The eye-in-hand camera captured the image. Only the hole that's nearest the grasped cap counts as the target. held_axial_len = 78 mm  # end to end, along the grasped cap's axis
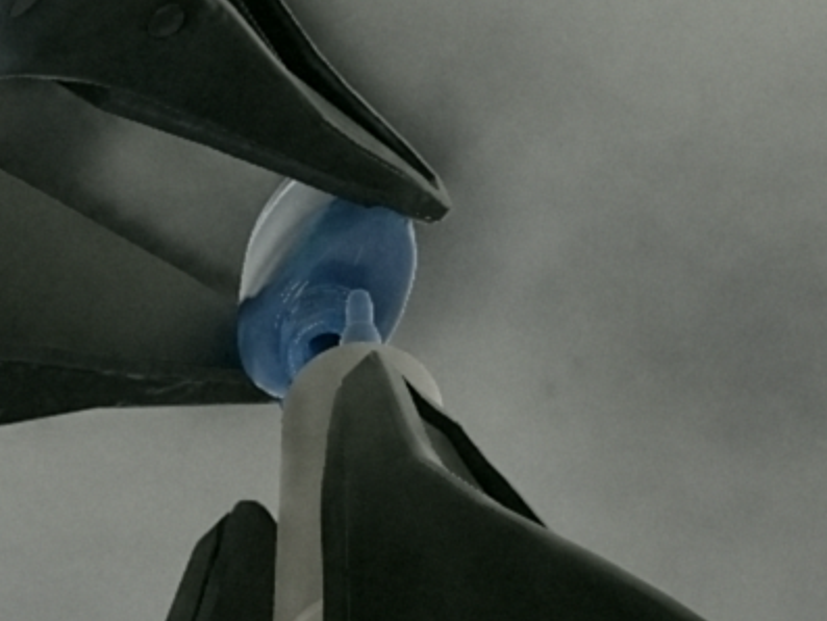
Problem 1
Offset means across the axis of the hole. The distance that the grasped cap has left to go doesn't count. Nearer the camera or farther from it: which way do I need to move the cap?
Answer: Farther from it.

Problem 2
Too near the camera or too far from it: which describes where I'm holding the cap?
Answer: Too near the camera.

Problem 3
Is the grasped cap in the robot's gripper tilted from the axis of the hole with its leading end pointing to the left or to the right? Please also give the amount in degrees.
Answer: 1 degree right

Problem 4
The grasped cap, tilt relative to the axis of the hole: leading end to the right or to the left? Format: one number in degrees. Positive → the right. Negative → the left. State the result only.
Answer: 1
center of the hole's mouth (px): [328, 355]
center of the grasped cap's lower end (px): [358, 295]
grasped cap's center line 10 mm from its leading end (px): [359, 325]
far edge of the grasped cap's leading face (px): [359, 305]
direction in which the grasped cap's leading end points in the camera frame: [-0.09, -0.23, 0.97]
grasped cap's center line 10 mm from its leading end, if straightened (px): [360, 325]
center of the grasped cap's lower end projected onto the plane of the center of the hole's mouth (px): [358, 289]
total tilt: 1 degree
